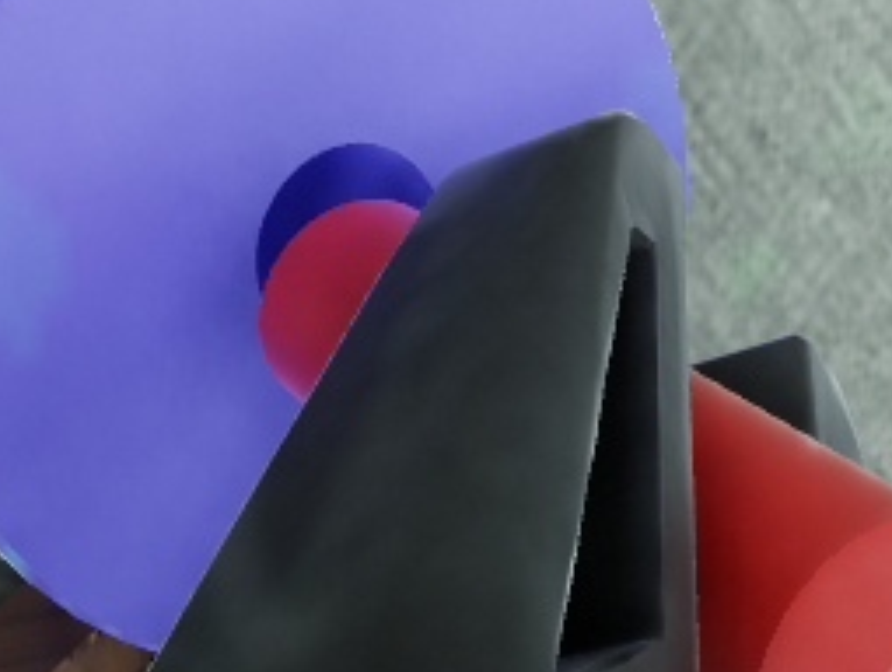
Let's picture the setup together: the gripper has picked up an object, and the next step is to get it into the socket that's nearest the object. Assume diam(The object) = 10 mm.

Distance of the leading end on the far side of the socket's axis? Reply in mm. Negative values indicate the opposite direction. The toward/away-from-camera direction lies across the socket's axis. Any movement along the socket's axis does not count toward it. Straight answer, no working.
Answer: -4.2
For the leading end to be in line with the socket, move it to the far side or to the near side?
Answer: far side
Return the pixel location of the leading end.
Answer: (357, 303)
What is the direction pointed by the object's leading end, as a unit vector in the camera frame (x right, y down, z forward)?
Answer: [-0.54, -0.32, 0.78]
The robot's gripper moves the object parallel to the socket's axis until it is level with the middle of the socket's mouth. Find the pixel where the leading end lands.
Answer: (267, 263)
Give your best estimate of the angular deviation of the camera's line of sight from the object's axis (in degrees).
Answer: 34 deg
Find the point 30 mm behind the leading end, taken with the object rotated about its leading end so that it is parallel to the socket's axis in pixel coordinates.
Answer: (820, 507)
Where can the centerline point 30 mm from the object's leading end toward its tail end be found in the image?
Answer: (777, 593)
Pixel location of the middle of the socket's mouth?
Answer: (352, 250)
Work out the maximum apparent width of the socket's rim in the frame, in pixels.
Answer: 216 px
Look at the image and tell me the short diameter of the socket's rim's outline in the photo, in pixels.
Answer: 181 px
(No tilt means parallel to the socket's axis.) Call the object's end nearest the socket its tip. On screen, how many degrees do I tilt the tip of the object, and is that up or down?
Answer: 6°, down
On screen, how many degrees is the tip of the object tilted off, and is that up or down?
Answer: 6°, up
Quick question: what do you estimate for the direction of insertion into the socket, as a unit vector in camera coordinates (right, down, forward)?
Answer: [-0.58, -0.23, 0.78]
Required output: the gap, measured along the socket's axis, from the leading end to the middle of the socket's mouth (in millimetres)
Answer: 8.7 mm
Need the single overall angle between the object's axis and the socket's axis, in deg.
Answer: 6 deg
